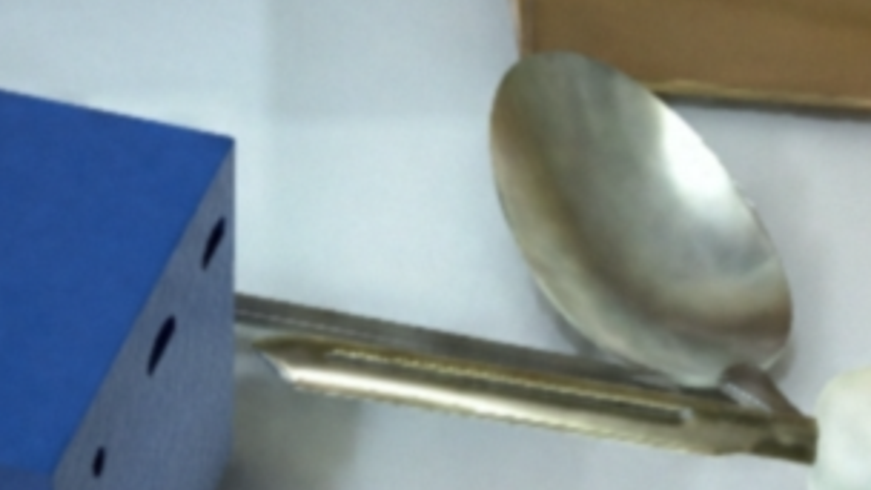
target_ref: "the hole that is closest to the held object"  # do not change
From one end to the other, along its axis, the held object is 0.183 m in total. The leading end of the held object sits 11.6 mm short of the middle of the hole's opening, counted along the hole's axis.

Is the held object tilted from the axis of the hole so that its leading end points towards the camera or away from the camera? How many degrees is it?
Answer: 0 deg
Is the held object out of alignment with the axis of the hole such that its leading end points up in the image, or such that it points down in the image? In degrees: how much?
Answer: 0 deg
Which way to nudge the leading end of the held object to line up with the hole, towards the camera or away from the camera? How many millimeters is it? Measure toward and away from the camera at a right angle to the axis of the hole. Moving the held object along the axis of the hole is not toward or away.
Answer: Away, 1.9 mm
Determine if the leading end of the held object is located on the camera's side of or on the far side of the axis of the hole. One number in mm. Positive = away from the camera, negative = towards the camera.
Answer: -1.9
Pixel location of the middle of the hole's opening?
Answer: (161, 342)
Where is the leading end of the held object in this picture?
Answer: (251, 343)
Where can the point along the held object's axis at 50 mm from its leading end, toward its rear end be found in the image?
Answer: (648, 423)
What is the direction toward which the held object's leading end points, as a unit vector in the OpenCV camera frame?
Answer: [-0.98, -0.20, 0.03]
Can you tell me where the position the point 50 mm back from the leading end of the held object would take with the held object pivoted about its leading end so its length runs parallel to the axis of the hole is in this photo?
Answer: (648, 425)
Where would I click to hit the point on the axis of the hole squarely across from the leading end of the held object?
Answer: (251, 360)
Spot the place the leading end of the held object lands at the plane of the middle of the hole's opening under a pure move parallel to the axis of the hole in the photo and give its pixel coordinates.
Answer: (160, 324)
